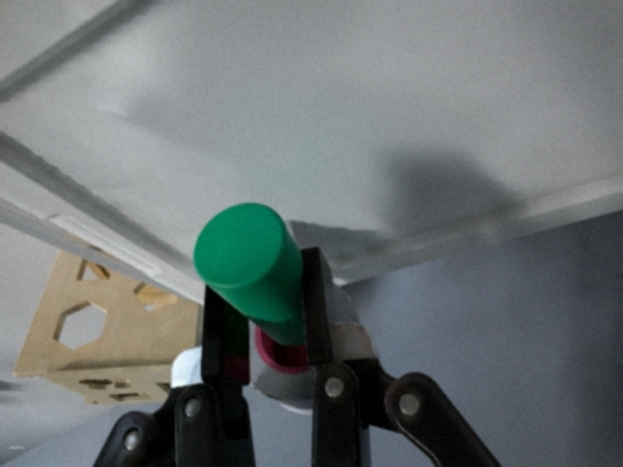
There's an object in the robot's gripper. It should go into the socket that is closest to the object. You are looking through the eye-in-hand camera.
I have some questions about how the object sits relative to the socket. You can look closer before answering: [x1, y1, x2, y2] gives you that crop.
[200, 170, 410, 380]
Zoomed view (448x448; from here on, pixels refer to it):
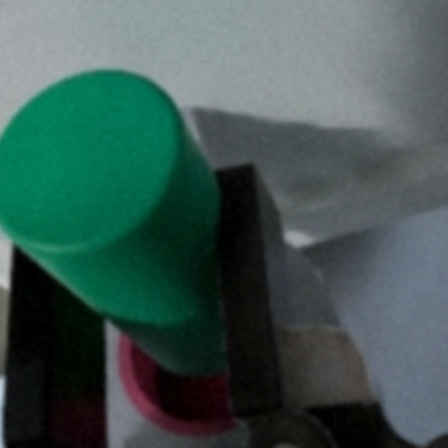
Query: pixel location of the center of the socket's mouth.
(202, 342)
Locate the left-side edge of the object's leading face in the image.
(137, 311)
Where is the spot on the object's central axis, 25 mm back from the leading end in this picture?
(166, 257)
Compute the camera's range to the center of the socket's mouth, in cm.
15.8 cm
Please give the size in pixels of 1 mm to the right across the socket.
4.9
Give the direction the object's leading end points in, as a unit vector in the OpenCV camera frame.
[0.24, 0.51, 0.82]
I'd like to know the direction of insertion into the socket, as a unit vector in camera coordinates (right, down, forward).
[0.18, 0.55, 0.82]
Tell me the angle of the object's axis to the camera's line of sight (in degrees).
25
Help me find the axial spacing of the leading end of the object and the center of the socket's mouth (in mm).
4.3
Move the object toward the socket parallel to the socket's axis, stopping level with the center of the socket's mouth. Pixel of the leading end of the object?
(209, 313)
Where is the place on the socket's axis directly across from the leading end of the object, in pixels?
(198, 335)
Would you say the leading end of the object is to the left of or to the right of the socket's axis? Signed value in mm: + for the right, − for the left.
1.3
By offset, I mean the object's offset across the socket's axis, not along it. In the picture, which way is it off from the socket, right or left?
right
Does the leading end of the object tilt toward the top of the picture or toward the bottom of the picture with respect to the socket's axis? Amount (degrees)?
2 degrees up
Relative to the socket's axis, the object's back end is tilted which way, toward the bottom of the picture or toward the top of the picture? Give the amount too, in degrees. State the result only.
2 degrees down
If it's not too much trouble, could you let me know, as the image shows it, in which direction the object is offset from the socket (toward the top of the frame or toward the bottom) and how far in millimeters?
Toward the top of the frame, 6.2 mm
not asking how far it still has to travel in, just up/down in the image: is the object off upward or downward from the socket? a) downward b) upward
b
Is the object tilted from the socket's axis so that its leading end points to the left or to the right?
Right
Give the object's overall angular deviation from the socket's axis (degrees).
4
